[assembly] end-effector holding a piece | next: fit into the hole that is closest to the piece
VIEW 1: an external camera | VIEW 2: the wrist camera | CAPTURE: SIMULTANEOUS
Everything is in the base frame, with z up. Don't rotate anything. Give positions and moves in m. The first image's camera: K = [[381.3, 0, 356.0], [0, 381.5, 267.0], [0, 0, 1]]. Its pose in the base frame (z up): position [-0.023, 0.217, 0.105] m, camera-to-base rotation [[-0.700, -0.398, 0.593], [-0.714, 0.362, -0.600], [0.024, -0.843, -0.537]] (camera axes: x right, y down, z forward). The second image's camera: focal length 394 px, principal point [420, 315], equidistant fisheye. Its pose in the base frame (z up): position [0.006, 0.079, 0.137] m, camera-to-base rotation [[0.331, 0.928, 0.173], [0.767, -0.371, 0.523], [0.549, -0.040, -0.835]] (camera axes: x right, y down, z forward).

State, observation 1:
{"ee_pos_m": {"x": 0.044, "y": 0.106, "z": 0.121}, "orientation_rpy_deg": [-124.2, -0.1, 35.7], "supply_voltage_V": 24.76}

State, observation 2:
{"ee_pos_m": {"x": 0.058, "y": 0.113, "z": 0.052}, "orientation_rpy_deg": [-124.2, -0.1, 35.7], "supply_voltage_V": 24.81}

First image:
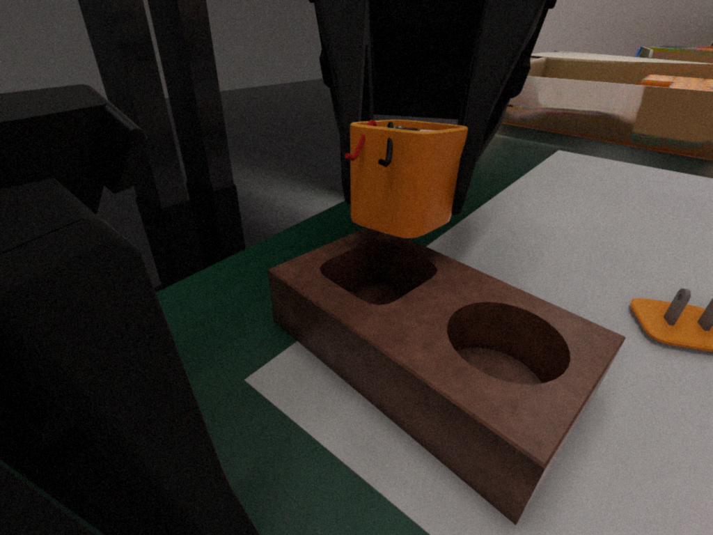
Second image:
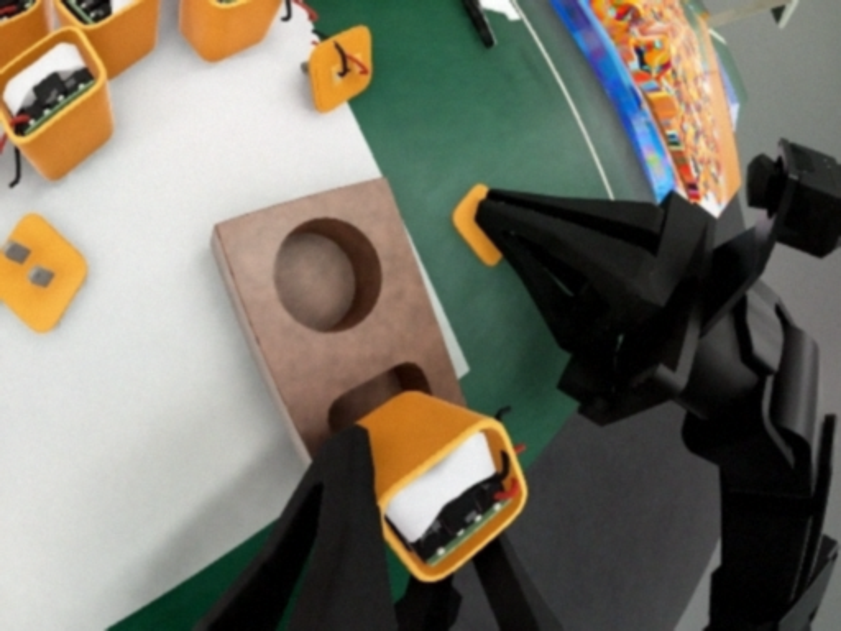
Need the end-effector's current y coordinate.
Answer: 0.113 m
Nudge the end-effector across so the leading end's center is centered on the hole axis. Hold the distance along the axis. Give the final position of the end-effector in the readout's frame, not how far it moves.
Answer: {"x": 0.059, "y": 0.123, "z": 0.052}
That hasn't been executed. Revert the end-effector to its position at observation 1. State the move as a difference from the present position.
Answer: {"x": -0.014, "y": -0.007, "z": 0.069}
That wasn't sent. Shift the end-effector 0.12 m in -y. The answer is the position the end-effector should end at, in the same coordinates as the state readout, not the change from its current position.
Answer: {"x": 0.058, "y": -0.007, "z": 0.052}
